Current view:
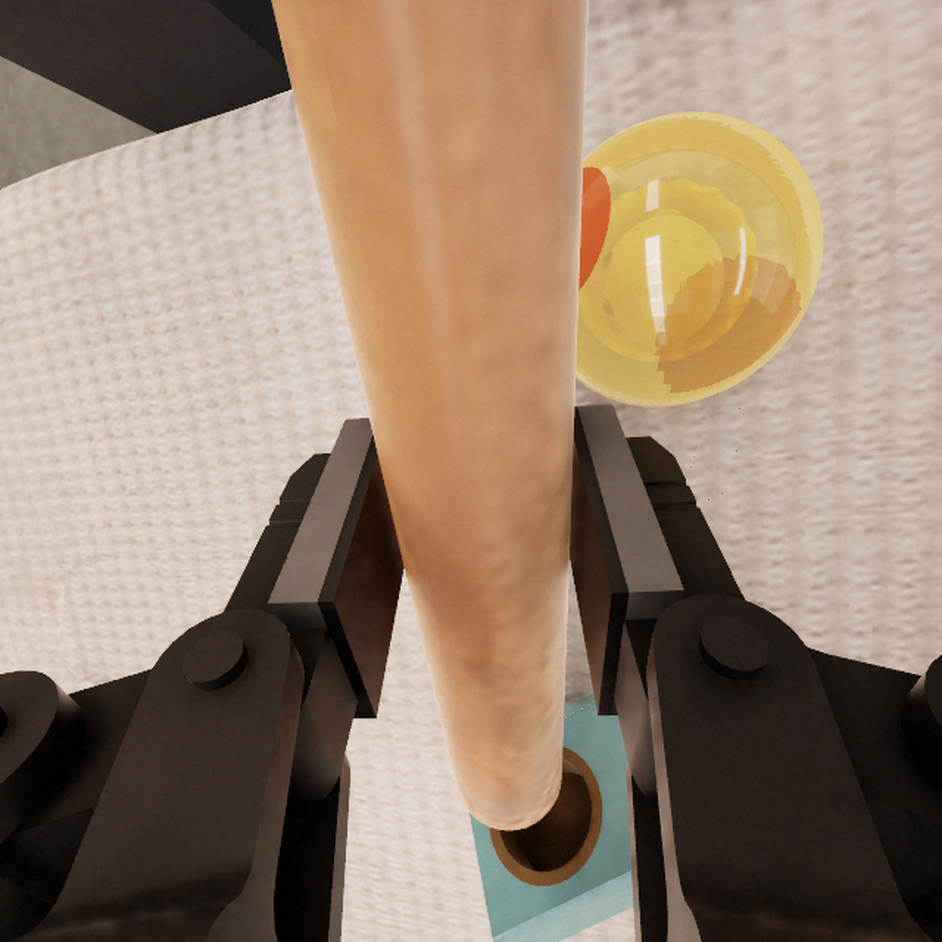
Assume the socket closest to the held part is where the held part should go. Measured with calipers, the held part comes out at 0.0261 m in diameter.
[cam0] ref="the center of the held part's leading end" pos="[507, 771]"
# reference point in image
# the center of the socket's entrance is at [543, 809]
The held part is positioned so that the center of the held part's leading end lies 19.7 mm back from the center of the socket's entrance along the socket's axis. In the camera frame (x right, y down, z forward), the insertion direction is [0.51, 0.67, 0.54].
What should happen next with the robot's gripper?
Tilt the held part's rear end 18° toward the bottom of the picture and 19° to the far side, pivoting on its leading end. Move the held part 2 mm toward the bottom of the picture and 2 mm to the near side. Then guide it straight in.
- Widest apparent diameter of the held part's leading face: 113 px
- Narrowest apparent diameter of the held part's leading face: 106 px
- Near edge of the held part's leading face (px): [550, 811]
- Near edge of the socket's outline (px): [584, 841]
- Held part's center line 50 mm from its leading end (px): [495, 650]
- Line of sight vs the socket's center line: 30°
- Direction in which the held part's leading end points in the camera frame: [0.09, 0.79, 0.60]
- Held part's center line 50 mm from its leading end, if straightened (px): [386, 677]
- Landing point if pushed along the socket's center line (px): [542, 798]
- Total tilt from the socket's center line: 26°
